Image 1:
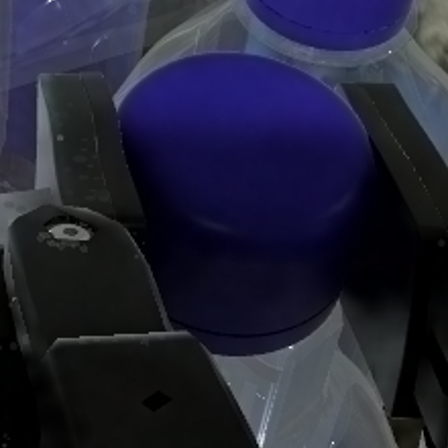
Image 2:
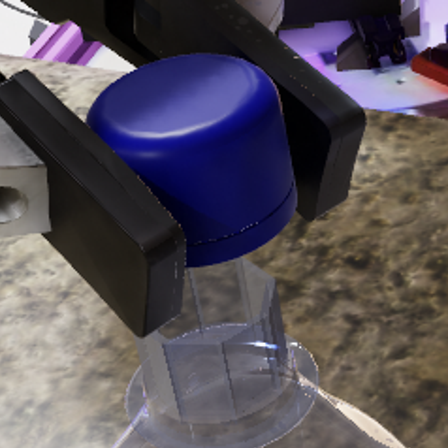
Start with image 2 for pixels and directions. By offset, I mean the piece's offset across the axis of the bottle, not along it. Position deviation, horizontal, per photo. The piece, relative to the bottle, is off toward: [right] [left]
Right
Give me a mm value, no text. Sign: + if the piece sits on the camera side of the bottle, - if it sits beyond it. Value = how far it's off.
-6.3
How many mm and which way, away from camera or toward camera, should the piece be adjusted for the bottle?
6.3 mm toward the camera.
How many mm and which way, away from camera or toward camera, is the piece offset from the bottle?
6.3 mm away from the camera.
